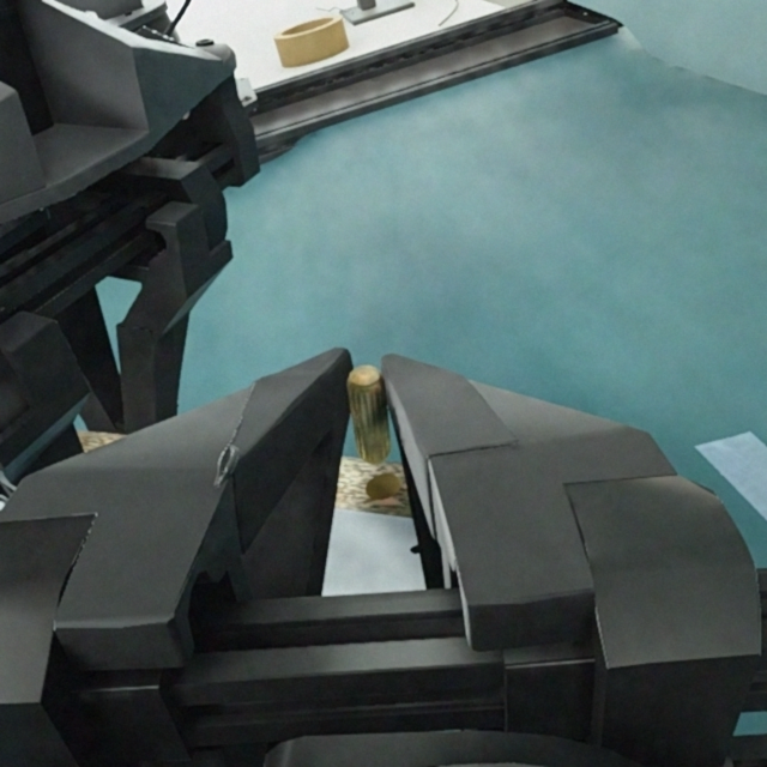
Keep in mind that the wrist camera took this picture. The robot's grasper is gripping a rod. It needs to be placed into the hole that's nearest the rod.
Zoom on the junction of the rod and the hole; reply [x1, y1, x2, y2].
[240, 360, 460, 580]
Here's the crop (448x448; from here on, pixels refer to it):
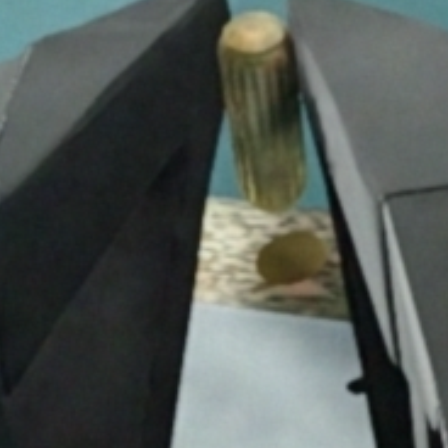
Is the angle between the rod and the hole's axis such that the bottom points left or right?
left
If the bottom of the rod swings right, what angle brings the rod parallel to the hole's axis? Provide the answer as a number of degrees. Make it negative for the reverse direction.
8
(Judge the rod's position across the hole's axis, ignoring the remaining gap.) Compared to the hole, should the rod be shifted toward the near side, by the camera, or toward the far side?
Toward the near side, 6.5 mm.
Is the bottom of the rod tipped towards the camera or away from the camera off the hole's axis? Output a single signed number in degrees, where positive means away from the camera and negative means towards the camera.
9
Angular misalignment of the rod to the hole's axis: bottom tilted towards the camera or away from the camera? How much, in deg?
9° away
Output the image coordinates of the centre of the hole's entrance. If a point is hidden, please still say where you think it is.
[291, 258]
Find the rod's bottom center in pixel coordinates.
[274, 193]
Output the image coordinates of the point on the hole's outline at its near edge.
[299, 283]
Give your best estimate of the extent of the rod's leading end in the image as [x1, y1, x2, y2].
[242, 169, 306, 218]
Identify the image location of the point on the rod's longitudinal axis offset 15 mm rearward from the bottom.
[262, 99]
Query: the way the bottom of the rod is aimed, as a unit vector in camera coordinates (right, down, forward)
[0.08, 0.72, 0.68]
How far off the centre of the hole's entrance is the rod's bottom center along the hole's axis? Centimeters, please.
0.39 cm
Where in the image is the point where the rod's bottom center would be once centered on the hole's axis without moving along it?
[282, 233]
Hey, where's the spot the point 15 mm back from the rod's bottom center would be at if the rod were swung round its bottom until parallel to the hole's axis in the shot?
[239, 90]
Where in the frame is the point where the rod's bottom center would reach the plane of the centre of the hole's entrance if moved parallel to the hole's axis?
[283, 218]
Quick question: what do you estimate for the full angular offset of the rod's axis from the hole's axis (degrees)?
12
